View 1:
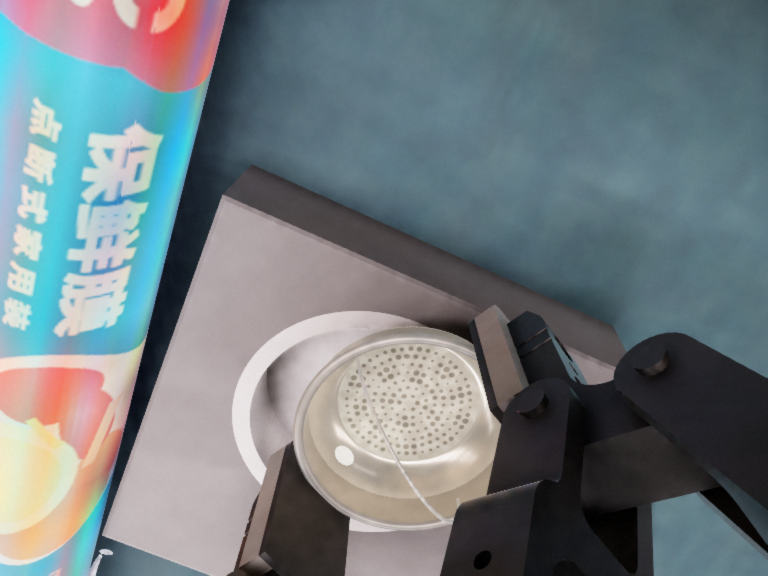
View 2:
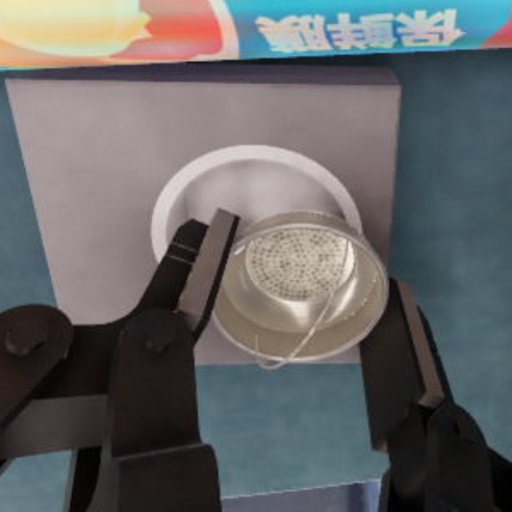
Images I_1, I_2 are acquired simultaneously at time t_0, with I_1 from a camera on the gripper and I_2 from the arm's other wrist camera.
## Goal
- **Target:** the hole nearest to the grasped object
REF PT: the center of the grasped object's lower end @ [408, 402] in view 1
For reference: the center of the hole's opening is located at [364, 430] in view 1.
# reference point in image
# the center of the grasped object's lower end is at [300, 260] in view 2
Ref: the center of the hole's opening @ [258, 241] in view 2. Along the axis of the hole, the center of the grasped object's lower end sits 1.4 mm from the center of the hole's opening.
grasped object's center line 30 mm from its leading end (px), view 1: [414, 486]
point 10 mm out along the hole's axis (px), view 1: [360, 456]
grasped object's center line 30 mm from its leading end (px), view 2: [297, 347]
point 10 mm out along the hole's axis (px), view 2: [252, 263]
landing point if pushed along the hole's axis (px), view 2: [301, 257]
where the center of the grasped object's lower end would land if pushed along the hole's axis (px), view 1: [409, 398]
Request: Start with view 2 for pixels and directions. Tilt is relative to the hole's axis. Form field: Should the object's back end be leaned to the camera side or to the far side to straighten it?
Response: The back end should be leaned 2° to the camera side.
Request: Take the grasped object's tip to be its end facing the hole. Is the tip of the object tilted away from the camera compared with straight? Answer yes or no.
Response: no
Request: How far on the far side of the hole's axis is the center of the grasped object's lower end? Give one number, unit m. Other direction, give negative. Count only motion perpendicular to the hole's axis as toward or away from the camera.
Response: 0.003
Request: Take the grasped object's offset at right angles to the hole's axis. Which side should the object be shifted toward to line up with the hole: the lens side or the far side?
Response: the lens side
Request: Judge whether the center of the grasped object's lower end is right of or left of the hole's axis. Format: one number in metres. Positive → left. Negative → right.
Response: -0.014
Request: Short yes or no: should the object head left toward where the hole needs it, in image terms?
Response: Yes
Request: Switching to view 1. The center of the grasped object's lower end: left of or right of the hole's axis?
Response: right
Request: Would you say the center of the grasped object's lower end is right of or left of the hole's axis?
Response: right
